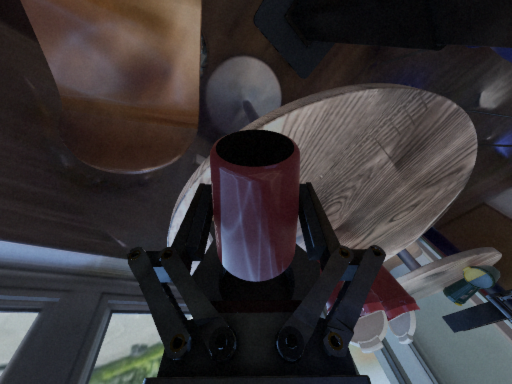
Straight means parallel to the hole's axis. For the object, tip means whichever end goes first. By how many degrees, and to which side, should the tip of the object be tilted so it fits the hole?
3° to the left
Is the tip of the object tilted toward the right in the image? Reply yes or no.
yes
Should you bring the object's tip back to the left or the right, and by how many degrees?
The left, 3°
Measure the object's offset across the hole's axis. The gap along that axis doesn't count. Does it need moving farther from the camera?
No.
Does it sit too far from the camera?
Yes.
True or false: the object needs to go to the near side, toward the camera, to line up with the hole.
True
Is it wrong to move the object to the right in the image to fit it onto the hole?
No
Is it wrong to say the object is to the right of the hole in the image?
Yes
